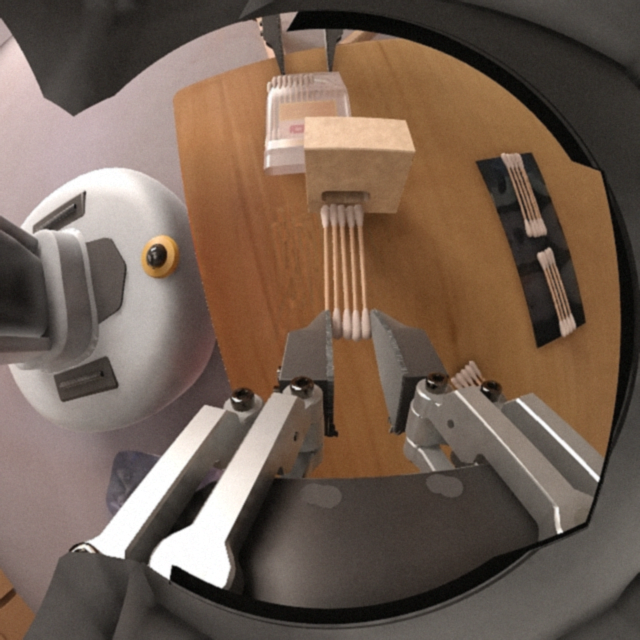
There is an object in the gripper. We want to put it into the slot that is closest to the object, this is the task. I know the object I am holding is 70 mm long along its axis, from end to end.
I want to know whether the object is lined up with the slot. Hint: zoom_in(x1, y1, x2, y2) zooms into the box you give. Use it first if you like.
zoom_in(240, 170, 440, 370)
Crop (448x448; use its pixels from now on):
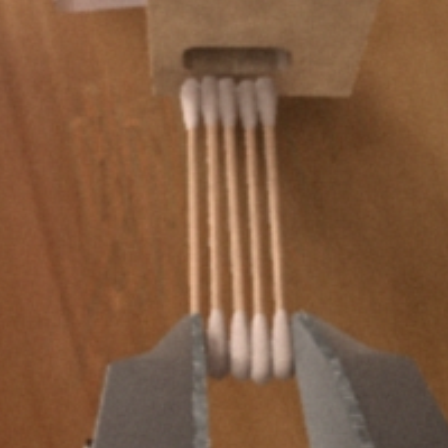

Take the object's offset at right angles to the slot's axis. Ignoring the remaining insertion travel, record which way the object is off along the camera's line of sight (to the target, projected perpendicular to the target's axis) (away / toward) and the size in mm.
Away, 5 mm

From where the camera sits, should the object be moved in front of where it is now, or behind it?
in front
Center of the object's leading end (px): (228, 78)
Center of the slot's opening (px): (236, 60)
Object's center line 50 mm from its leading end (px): (238, 284)
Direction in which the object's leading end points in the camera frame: [-0.01, -0.96, 0.30]
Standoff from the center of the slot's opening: 1 mm
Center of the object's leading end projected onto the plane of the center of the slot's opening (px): (228, 75)
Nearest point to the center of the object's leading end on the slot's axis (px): (237, 64)
